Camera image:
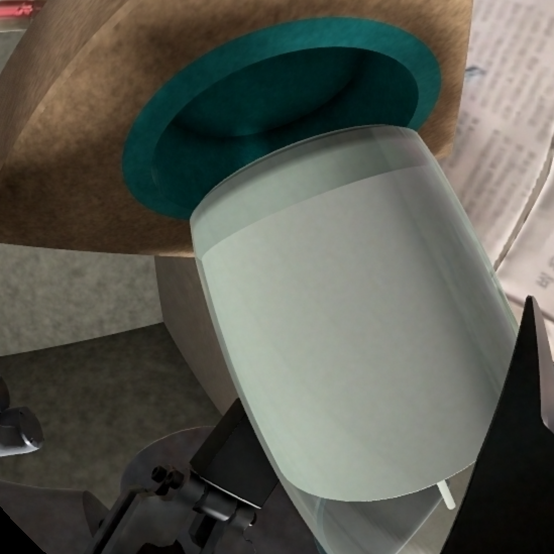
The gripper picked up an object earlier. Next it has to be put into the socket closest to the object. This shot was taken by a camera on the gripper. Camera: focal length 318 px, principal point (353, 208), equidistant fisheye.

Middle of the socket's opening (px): (292, 152)
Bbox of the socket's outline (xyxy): [151, 47, 418, 212]
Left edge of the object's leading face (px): (199, 226)
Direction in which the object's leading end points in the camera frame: [-0.38, -0.92, 0.12]
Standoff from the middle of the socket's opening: 8.4 mm
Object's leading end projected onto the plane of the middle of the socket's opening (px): (293, 151)
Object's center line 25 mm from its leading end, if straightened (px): (348, 290)
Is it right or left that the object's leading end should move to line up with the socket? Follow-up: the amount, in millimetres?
0.4 mm left
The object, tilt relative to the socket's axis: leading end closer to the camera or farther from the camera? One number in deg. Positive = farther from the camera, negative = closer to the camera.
-6
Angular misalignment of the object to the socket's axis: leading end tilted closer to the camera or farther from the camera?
Closer
